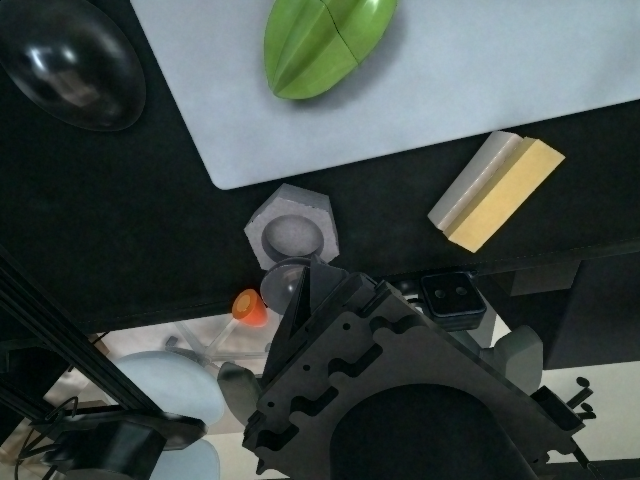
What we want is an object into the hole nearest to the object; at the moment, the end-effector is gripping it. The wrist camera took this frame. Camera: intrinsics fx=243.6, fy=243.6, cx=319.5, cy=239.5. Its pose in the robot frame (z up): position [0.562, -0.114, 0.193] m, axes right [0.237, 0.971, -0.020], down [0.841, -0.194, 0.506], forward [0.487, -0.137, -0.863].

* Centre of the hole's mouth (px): (292, 242)
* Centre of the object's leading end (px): (300, 269)
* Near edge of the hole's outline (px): (297, 214)
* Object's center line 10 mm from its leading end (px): (299, 278)
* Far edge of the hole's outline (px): (288, 267)
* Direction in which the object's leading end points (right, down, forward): [0.03, -0.53, 0.85]
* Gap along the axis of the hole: 7.8 mm
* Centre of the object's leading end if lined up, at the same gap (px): (291, 248)
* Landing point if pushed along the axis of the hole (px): (301, 264)
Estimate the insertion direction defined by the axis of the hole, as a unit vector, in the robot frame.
[0.00, 0.00, -1.00]
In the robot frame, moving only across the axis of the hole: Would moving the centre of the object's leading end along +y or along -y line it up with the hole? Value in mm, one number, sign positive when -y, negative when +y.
1.1
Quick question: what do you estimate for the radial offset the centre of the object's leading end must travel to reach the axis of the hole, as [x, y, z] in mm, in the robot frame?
[-21.1, -1.1, 0.0]
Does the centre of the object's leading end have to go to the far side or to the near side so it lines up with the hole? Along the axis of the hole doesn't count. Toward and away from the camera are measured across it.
Near side
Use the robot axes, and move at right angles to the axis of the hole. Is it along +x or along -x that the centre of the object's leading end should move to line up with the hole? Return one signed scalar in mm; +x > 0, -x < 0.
-21.1
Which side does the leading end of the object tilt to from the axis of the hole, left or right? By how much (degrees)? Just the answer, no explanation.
0°
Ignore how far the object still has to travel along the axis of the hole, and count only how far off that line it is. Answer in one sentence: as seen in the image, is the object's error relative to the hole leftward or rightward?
Its error is rightward.
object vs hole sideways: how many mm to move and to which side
10.0 mm, left
